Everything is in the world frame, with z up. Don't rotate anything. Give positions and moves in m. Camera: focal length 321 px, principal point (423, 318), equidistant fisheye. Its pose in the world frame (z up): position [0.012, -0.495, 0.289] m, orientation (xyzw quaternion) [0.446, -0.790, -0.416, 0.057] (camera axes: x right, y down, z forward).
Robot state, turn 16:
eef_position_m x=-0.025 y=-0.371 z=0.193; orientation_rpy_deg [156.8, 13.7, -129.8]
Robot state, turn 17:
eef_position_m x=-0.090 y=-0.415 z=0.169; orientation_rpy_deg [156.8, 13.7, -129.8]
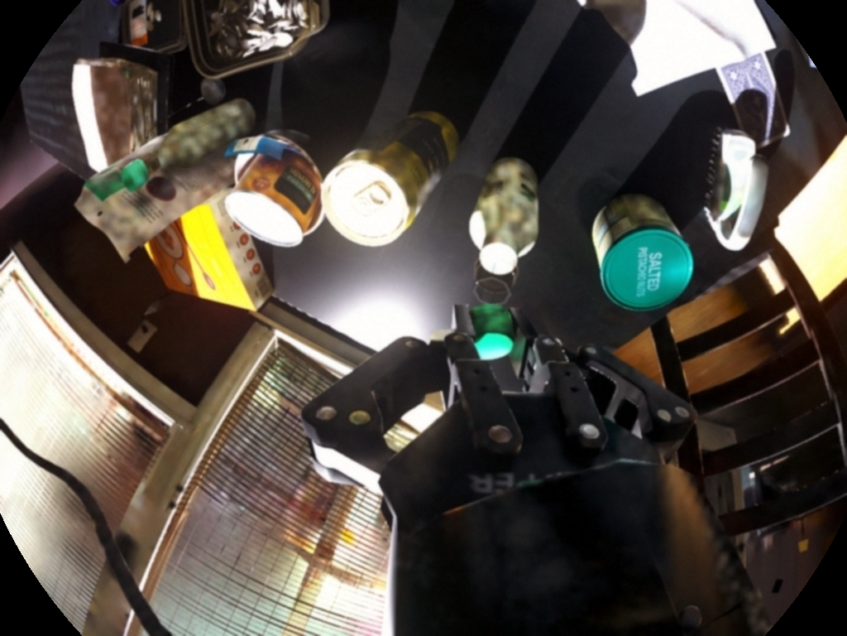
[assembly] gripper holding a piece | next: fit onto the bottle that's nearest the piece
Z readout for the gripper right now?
0.169
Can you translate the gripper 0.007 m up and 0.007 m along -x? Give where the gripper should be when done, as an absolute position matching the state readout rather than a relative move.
x=-0.097 y=-0.415 z=0.176
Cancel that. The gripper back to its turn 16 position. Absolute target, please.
x=-0.025 y=-0.371 z=0.193
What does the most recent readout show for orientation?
[156.8, 13.7, -129.8]
